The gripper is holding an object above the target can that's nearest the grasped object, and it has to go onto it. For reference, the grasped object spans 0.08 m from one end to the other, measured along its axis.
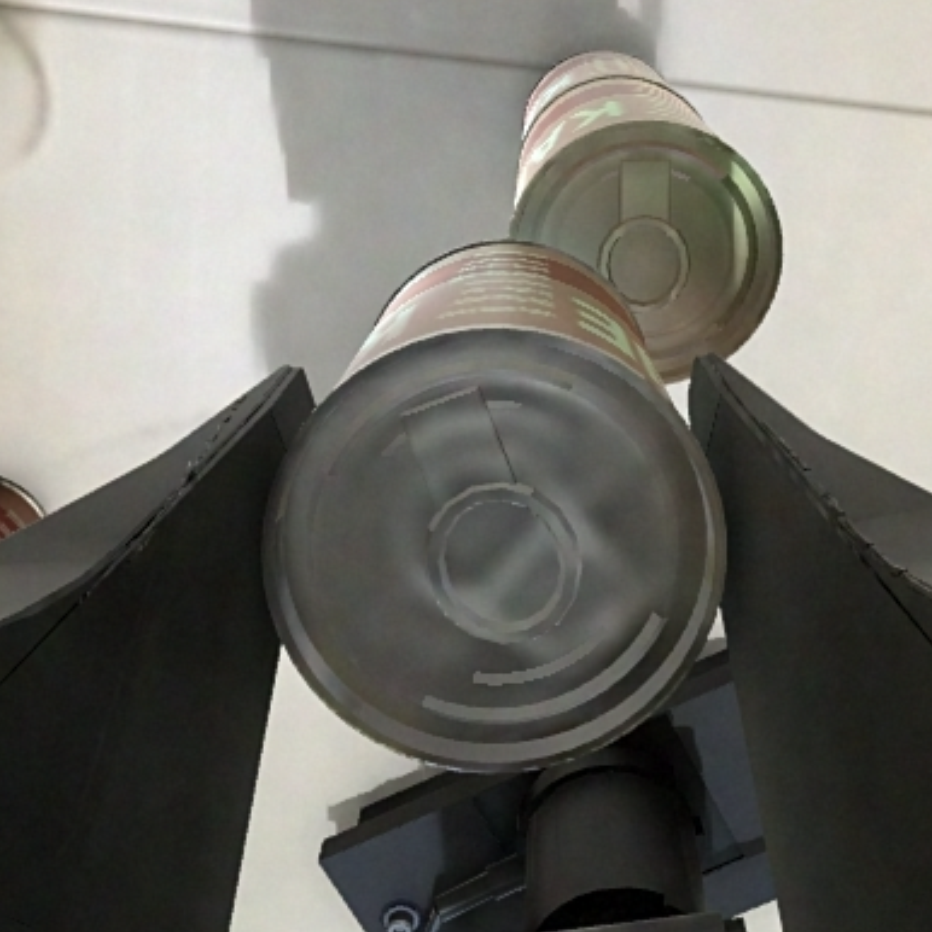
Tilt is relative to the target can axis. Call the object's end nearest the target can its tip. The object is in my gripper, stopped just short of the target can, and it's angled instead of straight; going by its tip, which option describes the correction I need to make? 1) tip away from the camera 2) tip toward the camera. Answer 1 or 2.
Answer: 2
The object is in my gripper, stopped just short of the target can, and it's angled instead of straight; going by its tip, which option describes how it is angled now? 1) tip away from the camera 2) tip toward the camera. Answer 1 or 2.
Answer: 1
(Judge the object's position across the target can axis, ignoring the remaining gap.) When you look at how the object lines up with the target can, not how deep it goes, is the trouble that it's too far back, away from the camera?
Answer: Yes
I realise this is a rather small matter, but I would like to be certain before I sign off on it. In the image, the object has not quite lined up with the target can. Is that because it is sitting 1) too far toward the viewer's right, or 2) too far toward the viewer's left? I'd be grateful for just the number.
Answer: 2
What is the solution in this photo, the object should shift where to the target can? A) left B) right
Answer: B
